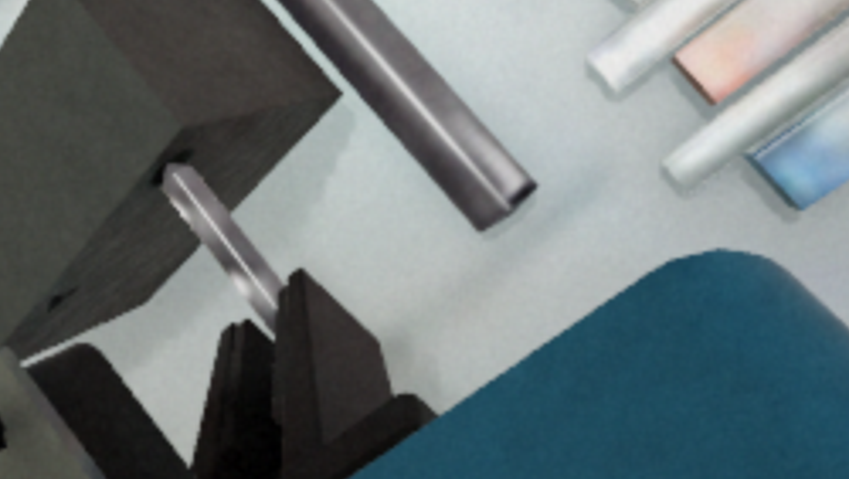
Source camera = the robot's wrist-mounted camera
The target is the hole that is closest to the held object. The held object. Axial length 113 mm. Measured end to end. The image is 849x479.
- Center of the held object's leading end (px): (167, 165)
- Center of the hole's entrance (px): (170, 168)
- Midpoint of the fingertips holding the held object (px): (299, 338)
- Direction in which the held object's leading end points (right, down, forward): [-0.60, -0.78, 0.16]
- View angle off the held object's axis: 74°
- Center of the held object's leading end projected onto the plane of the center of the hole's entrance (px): (162, 158)
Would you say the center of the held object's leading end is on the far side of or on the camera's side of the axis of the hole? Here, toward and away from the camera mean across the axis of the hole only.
Camera's side
